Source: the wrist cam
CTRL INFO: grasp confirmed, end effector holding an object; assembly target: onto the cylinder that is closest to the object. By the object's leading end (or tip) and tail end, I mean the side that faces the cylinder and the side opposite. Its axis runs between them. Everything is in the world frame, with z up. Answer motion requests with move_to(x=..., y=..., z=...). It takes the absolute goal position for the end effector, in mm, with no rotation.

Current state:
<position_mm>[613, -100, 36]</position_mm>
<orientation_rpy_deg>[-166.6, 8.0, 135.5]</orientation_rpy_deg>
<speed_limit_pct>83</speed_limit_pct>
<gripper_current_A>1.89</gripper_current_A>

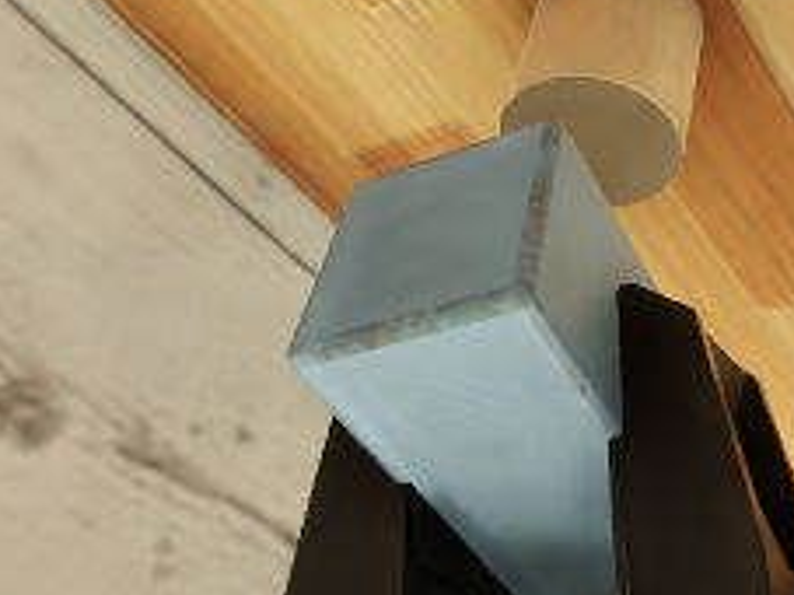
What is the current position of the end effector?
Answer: [613, -100, 36]

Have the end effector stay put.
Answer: move_to(x=613, y=-100, z=36)

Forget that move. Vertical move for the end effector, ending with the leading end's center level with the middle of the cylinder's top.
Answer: move_to(x=613, y=-100, z=3)
